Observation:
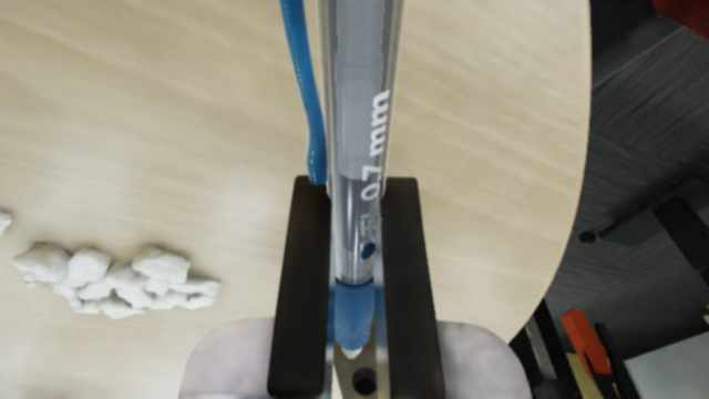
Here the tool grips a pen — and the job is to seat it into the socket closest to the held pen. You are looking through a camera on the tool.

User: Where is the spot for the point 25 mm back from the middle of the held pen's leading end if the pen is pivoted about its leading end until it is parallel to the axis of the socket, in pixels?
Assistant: (346, 323)

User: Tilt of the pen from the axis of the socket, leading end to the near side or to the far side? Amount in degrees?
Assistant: 0.5° to the far side

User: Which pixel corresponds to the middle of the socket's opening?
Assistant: (364, 381)

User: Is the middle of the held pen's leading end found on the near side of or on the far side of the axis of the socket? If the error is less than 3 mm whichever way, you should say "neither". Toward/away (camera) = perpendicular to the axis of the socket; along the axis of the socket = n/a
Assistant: Far side

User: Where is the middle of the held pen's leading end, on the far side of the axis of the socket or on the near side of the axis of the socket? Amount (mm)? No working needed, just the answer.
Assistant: 5.9 mm to the far side

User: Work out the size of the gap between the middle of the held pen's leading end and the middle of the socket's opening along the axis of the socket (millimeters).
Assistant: 12.4

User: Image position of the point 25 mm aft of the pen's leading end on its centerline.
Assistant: (351, 324)

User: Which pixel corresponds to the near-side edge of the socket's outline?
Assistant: (367, 395)

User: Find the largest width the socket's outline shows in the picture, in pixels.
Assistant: 28

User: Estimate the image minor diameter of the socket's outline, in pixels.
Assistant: 26

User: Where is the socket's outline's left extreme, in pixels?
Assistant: (351, 383)

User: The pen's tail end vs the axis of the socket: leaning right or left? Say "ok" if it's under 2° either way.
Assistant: Right

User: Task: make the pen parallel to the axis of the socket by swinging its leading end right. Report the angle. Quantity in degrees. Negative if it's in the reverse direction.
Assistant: 3.4

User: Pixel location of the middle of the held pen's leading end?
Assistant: (351, 353)

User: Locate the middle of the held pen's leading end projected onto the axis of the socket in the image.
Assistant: (363, 370)

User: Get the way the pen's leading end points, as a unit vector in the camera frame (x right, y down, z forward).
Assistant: [-0.01, 0.66, 0.75]

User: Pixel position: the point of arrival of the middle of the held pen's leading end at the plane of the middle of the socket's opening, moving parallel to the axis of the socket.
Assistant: (353, 365)

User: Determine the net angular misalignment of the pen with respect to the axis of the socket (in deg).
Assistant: 3.4
